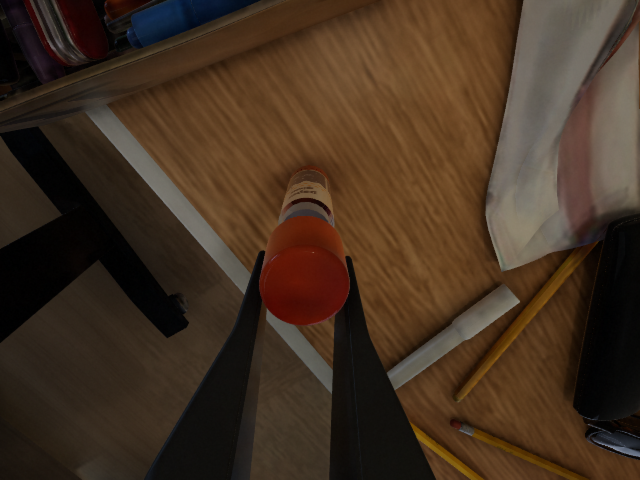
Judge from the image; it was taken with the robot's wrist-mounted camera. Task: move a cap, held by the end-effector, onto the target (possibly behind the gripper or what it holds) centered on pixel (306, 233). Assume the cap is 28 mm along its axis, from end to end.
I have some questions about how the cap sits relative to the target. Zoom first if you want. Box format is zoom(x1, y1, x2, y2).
zoom(210, 150, 400, 340)
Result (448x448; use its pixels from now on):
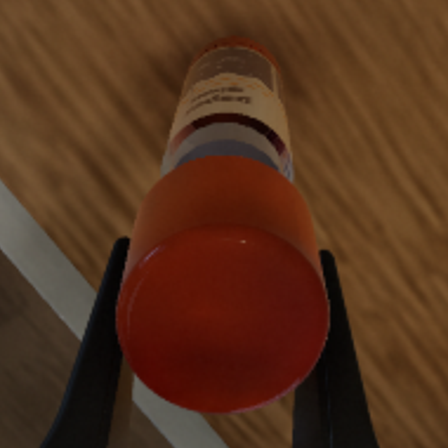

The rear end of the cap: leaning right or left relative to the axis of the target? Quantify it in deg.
Right, 1°

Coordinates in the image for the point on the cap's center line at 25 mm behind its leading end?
(227, 319)

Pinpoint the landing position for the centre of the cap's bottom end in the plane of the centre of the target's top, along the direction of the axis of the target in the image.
(225, 171)

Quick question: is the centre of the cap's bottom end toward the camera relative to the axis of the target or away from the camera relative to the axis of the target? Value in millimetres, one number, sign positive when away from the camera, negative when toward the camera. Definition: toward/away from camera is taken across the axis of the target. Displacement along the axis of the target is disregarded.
-5.0

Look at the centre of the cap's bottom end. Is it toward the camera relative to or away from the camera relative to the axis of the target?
Toward

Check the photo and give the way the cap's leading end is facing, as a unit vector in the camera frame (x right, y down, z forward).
[-0.05, -0.37, 0.93]

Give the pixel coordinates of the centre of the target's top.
(226, 197)

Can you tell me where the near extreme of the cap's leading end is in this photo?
(225, 154)

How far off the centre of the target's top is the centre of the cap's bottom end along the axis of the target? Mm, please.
31.6 mm

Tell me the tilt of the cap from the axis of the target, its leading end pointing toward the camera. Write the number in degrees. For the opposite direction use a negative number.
0

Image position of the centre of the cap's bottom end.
(223, 240)
